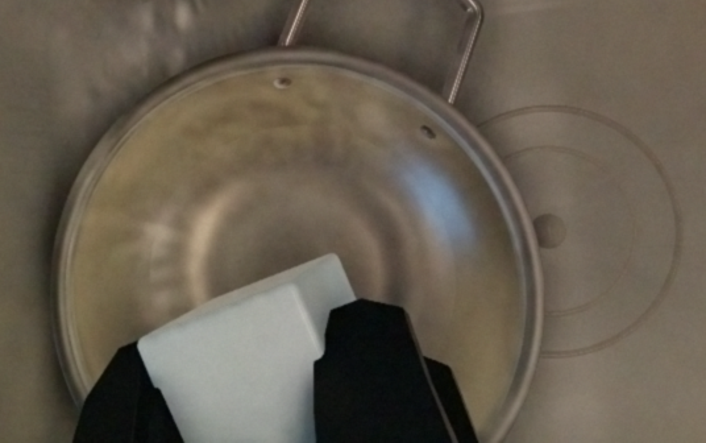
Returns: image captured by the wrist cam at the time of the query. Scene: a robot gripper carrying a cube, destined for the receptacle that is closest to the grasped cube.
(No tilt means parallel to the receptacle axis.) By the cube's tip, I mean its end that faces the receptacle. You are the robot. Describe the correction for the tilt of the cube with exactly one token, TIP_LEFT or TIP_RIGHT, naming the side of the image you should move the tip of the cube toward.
TIP_LEFT

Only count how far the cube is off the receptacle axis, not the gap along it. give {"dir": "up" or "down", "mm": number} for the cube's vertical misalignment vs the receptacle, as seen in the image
{"dir": "down", "mm": 4}

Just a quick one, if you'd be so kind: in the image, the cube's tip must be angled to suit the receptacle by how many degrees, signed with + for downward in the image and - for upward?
+5°

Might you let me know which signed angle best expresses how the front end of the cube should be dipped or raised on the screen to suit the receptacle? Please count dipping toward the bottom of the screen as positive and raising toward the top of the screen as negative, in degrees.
+5°

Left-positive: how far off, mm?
-6 mm

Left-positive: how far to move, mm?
6 mm

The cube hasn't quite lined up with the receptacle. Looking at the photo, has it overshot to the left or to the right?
It has overshot to the right.
